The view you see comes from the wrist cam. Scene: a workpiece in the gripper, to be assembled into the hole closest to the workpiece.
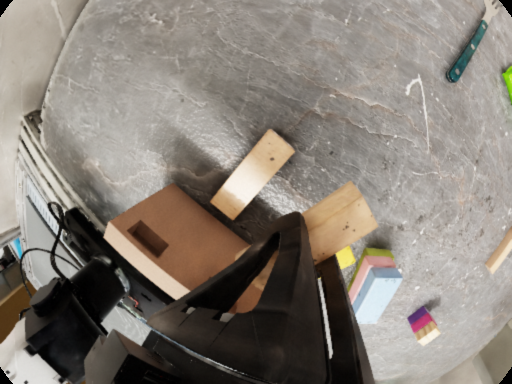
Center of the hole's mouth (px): (221, 295)
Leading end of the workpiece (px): (249, 273)
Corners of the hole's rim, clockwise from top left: (209, 276), (240, 297), (235, 314), (201, 292)
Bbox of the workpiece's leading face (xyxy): [233, 253, 262, 291]
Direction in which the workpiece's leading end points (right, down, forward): [-0.77, 0.56, 0.32]
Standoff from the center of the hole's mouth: 27.5 mm
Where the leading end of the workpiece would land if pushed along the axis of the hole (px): (223, 294)
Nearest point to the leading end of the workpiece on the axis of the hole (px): (247, 273)

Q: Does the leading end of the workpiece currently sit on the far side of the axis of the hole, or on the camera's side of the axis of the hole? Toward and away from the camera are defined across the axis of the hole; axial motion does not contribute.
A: Far side

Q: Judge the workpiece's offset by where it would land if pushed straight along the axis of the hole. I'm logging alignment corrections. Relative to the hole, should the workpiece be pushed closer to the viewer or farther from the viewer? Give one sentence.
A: It should be pushed closer to the viewer.

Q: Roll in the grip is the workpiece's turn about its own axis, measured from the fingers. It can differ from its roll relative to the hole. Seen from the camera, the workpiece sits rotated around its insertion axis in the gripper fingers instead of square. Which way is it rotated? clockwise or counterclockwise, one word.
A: counterclockwise

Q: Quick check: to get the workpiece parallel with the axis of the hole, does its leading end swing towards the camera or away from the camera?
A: Away

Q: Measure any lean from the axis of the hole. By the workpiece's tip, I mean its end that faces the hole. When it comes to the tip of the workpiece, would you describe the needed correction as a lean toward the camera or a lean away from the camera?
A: Away

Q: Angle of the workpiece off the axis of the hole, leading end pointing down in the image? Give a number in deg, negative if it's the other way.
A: -12

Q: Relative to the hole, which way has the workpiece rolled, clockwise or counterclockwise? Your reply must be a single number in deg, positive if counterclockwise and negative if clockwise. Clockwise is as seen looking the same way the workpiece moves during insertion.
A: 16
